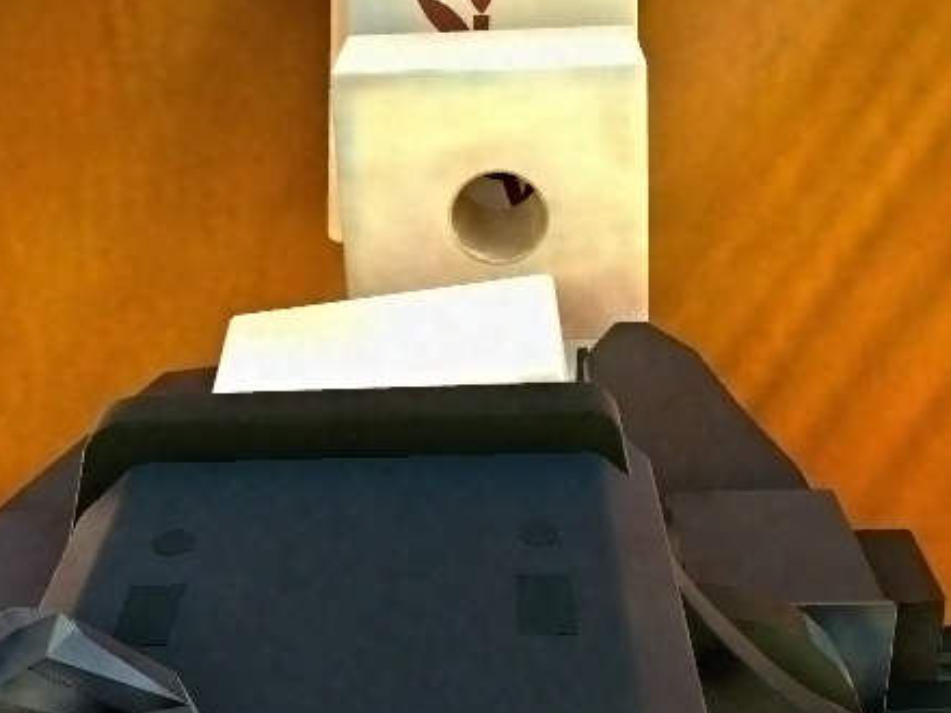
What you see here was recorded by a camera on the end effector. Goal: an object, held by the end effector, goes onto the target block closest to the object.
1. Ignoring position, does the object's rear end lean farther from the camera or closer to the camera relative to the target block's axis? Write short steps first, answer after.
Leading end at [416, 416]
10 mm back along its center line: [413, 483]
If it were straight, that would be at [410, 467]
The difference has a component of 16.5 px farther from the camera
At about 9.55 px/mm, that's 16.5 / 9.55 = 1.7 mm
Its rear end leans asin(1.7 / 10) = 10° that way, so its leading end points closer to the camera
So: farther

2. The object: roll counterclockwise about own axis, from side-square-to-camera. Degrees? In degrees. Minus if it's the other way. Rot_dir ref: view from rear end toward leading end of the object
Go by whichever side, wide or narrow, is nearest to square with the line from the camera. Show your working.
Across its leading end, its midline runs from [263, 436] to [571, 396]
Square to the camera, that would run from [259, 410] to [571, 423]
So it's rolled about 12° counterclockwise
So: 12

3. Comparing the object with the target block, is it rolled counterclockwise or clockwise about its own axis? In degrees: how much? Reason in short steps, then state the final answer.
Across its leading end, its midline runs from [263, 436] to [571, 396]
Matched to the target block, that would run from [260, 423] to [572, 410]
So it's rolled about 6° counterclockwise
So: counterclockwise, 6°

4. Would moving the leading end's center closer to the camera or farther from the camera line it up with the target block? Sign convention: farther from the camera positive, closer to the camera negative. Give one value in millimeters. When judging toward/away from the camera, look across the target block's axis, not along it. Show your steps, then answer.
Leading end at [416, 416], target block at [493, 209]
Gap along the axis ≈ 6.9 mm
Pushed straight on, it lands at [420, 385]
Its miss has a component of 181.2 px farther from the camera
Scale that way ≈ 9.18 px/mm
Offset = 181.2 / 9.18 = 19.7 mm
So: -19.7

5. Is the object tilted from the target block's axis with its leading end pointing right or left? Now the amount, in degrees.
left, 2°
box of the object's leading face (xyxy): [228, 270, 588, 547]
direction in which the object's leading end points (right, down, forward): [-0.02, -0.50, 0.86]
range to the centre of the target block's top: 14.4 cm
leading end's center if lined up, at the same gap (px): [493, 234]
